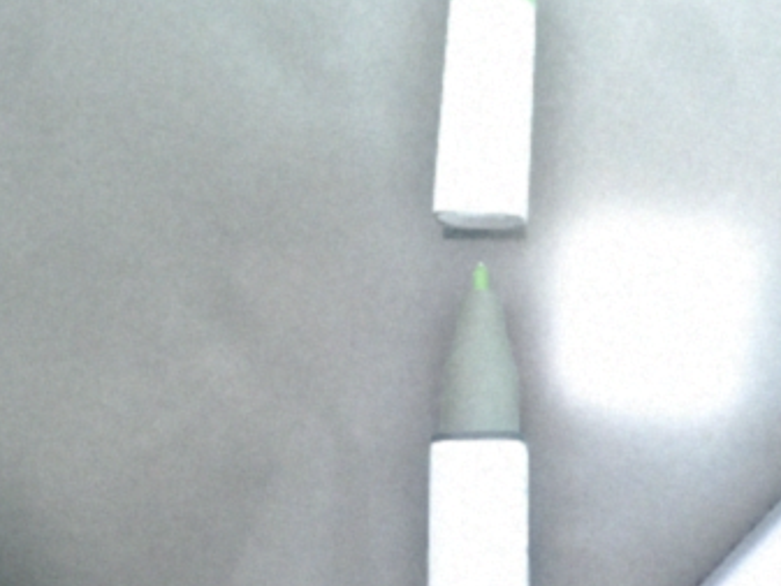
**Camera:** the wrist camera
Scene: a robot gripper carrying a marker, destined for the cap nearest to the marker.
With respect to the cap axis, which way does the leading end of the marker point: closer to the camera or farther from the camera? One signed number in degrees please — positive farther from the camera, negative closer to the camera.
16

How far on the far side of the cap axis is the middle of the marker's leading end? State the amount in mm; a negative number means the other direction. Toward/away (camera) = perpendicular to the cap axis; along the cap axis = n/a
0.4

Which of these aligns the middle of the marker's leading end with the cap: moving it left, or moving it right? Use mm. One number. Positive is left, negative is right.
0.5

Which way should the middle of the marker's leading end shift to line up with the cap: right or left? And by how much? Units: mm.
Left, 0.5 mm
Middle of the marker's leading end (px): [481, 261]
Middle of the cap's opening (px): [480, 221]
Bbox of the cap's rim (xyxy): [441, 213, 519, 229]
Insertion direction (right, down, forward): [0.06, -1.00, -0.05]
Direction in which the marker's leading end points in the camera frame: [0.00, -0.98, 0.22]

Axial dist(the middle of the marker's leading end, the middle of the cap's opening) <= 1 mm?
No
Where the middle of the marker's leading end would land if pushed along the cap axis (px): [483, 222]
